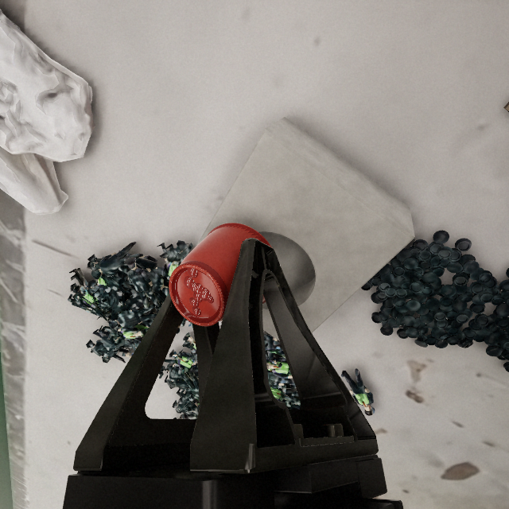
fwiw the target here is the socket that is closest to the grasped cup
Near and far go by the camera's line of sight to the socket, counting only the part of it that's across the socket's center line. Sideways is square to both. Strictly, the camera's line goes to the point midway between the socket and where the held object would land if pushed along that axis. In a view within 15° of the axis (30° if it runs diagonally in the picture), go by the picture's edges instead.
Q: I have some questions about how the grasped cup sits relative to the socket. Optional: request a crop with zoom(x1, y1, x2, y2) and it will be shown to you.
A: zoom(140, 140, 350, 350)
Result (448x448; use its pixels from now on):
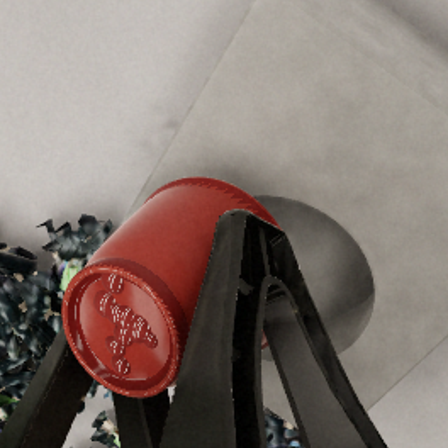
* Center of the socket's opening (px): (276, 284)
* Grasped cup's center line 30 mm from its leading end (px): (123, 329)
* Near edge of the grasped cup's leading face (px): (253, 195)
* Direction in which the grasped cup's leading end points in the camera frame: [0.47, -0.32, 0.82]
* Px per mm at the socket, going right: 4.6
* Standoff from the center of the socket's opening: 11.0 mm
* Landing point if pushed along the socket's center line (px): (229, 243)
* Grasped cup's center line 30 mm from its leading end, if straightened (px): (151, 355)
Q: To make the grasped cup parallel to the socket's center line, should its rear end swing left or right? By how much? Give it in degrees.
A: Right, 12.2°
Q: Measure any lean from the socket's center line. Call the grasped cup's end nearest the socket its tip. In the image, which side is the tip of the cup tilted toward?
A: Right
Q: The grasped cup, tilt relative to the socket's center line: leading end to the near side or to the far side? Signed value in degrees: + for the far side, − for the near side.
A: 2.1
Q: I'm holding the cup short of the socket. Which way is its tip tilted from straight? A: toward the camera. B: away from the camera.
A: B
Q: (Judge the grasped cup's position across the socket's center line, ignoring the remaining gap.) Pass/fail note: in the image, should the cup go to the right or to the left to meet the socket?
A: To the right
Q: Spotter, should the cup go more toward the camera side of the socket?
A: No
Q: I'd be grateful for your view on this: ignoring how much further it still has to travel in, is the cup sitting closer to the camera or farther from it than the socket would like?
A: closer
